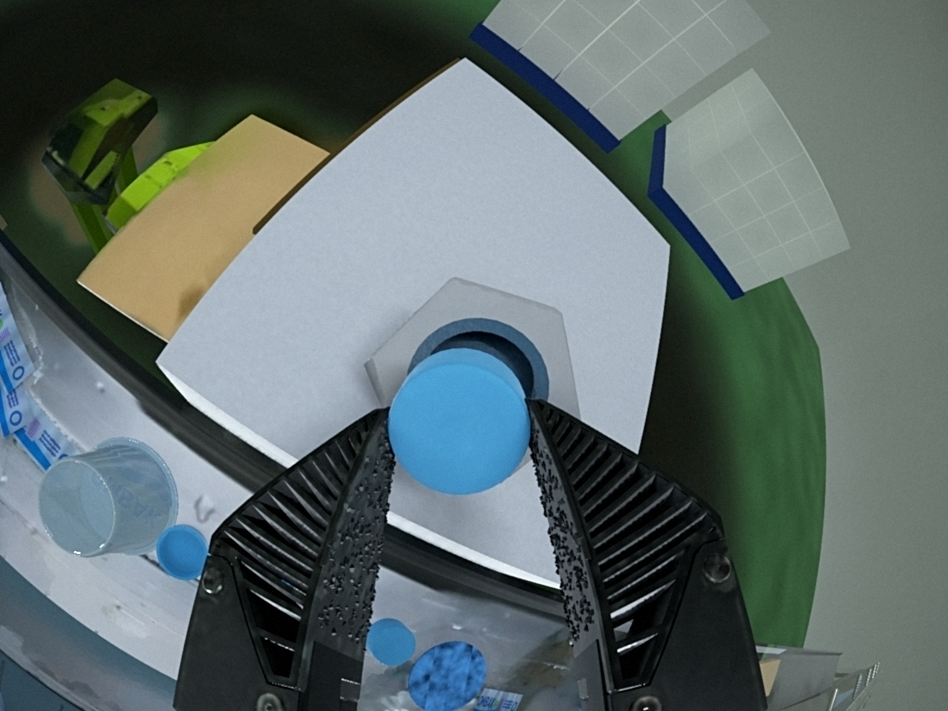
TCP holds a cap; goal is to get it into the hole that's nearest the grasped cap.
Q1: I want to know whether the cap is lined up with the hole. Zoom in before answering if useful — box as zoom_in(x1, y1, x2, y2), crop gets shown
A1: zoom_in(320, 260, 560, 500)
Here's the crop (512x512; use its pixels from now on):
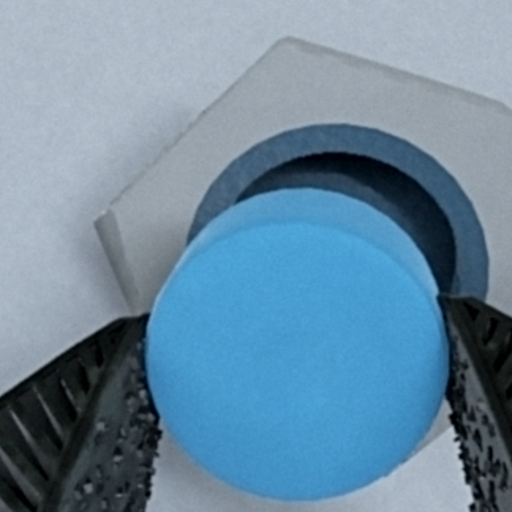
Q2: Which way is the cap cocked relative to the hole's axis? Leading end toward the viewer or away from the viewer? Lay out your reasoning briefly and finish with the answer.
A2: Leading end at [302, 325]
10 mm back along its center line: [297, 352]
If it were straight, that would be at [295, 358]
The difference has a component of 5.8 px toward the viewer
At about 8.27 px/mm, that's 5.8 / 8.27 = 0.7 mm
Its rear end leans asin(0.7 / 10) = 4° that way, so its leading end points away from the viewer
Answer: away
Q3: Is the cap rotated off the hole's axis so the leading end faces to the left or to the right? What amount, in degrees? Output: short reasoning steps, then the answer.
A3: Leading end at [302, 325]
10 mm back along its center line: [297, 352]
If it were straight, that would be at [295, 358]
The difference has a component of 1.6 px to the right
At about 9.08 px/mm, that's 1.6 / 9.08 = 0.2 mm
Its rear end leans asin(0.2 / 10) = 1° that way, so its leading end points to the left
Answer: left, 1°
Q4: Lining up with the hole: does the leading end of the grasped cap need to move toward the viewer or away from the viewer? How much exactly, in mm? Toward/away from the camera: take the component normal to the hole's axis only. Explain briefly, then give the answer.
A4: Leading end at [302, 325], hole at [335, 276]
Gap along the axis ≈ 28.9 mm
Pushed straight in, it lands at [319, 256]
Its miss has a component of 16.1 px toward the viewer
Scale that way ≈ 6.22 px/mm
Offset = 16.1 / 6.22 = 2.6 mm
Answer: away, 2.6 mm
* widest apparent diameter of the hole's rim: 250 px
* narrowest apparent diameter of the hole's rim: 236 px
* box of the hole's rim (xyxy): [211, 152, 461, 390]
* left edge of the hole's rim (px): [212, 251]
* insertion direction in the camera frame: [0.06, -0.23, 0.97]
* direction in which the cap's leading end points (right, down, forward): [0.03, -0.16, 0.99]
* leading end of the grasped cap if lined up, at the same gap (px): [323, 349]
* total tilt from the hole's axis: 4°
